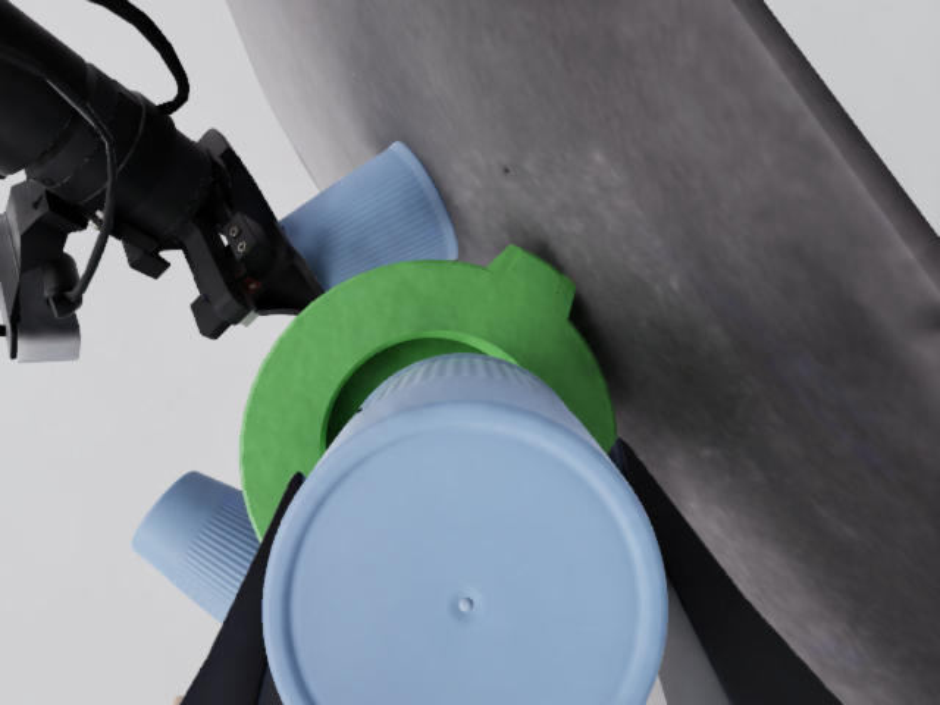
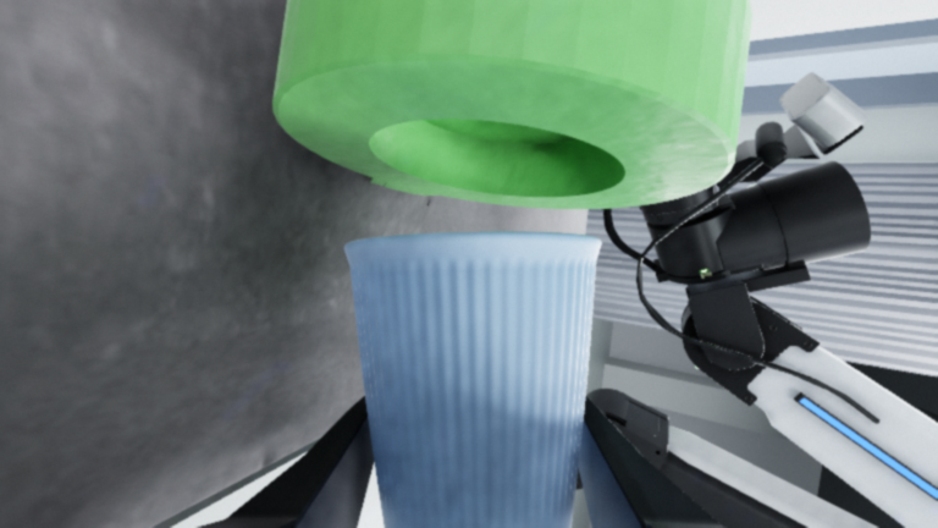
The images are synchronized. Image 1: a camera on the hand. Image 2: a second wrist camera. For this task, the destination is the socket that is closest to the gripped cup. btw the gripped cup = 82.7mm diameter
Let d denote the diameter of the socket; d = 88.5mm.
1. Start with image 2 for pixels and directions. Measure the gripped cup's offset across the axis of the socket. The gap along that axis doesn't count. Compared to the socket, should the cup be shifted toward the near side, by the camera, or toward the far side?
Toward the far side, 9 mm.
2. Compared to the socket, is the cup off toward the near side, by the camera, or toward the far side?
Toward the near side, 9 mm.
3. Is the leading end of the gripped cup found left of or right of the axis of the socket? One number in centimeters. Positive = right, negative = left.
-0.4
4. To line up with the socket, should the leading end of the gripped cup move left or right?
Right
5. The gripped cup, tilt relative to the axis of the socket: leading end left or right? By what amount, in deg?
Left, 9°
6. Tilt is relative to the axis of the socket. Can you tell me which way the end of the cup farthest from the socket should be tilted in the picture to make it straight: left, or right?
Left
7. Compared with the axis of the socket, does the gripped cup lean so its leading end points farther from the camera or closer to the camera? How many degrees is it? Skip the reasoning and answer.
0°
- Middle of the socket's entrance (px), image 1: x=439, y=445
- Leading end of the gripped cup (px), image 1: x=463, y=478
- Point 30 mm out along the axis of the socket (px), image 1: x=449, y=453
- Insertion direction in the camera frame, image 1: [-0.16, 0.09, 0.98]
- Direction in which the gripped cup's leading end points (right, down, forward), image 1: [-0.02, 0.07, 1.00]
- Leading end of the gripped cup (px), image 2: x=472, y=244
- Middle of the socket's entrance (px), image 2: x=494, y=169
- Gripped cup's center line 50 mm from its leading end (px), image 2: x=474, y=393
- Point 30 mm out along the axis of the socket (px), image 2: x=483, y=251
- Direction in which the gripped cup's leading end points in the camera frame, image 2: [-0.02, -1.00, 0.03]
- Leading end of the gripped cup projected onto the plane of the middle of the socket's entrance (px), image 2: x=483, y=160
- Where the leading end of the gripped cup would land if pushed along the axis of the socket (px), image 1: x=452, y=468
